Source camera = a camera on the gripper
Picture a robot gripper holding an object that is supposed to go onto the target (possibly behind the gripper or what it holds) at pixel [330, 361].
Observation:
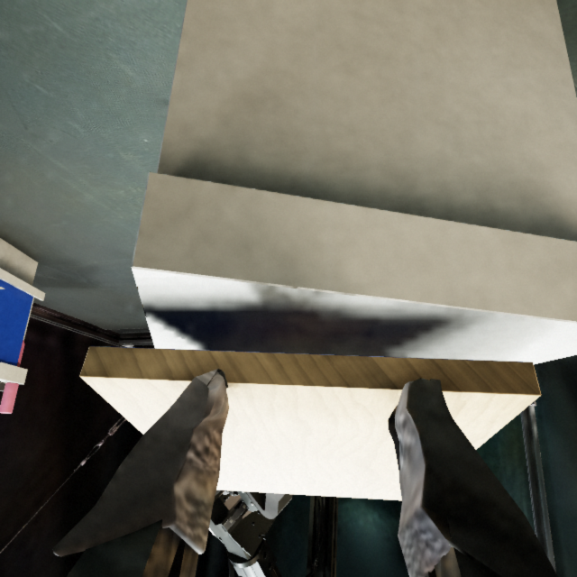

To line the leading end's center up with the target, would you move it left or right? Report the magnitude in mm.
right, 7.3 mm
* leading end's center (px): (306, 437)
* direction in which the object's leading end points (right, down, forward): [0.06, -0.83, 0.55]
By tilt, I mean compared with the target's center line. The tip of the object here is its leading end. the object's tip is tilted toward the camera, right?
no
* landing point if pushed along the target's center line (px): (309, 360)
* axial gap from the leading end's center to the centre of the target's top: 24.8 mm
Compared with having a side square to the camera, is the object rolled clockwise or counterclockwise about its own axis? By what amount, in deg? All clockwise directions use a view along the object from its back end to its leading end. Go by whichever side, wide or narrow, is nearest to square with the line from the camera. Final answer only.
counterclockwise, 1 degree
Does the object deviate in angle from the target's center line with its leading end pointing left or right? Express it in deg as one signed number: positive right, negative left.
0
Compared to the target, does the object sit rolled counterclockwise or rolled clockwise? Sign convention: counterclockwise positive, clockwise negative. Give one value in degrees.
16
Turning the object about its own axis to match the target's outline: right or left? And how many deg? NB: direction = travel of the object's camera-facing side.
right, 16 degrees
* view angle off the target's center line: 79 degrees
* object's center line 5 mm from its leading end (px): (305, 454)
